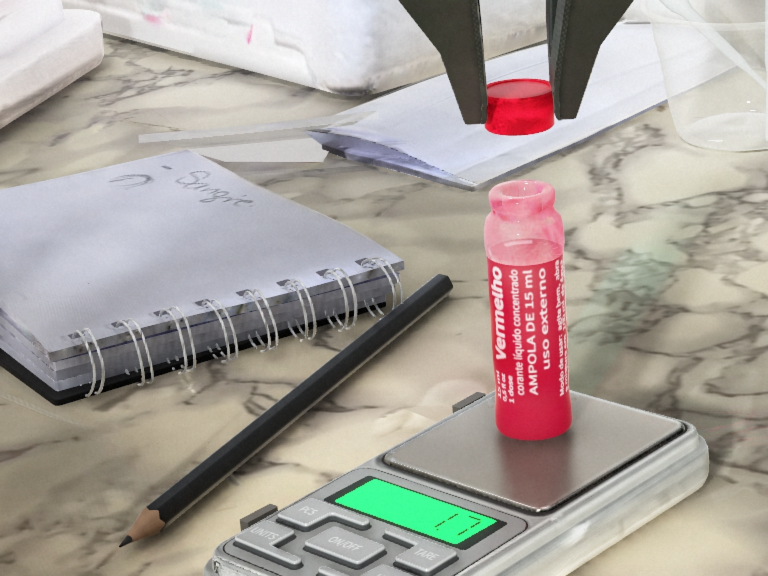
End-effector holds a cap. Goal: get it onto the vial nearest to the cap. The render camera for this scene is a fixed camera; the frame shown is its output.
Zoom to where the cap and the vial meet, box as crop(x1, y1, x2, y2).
crop(430, 40, 640, 250)
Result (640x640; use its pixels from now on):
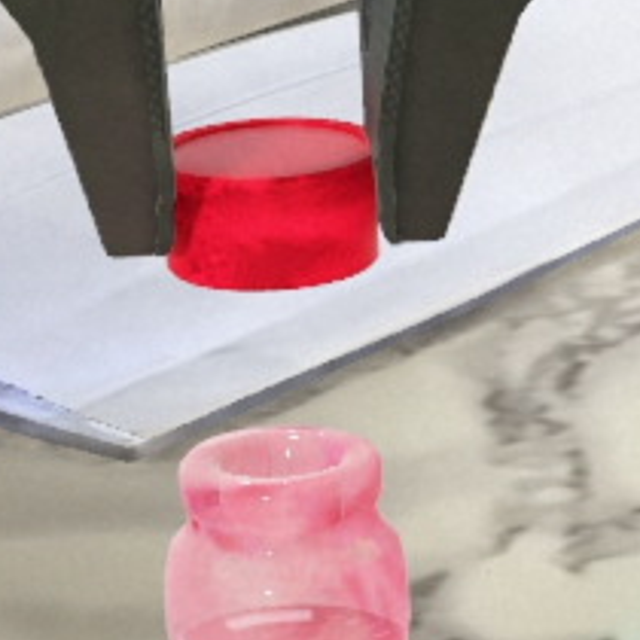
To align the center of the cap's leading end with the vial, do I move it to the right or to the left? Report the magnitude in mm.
0 mm
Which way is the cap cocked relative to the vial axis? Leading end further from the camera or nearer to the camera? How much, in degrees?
1° nearer
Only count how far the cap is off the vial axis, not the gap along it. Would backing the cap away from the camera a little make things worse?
No
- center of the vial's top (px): (279, 455)
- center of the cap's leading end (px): (273, 262)
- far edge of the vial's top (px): (277, 422)
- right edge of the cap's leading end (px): (380, 256)
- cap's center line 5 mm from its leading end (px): (269, 198)
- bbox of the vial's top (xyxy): [177, 422, 380, 488]
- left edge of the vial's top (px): (177, 460)
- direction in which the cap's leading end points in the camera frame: [0.07, 0.94, 0.34]
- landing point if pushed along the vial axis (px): (284, 476)
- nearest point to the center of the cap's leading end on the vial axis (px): (268, 243)
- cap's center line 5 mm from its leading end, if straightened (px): (269, 198)
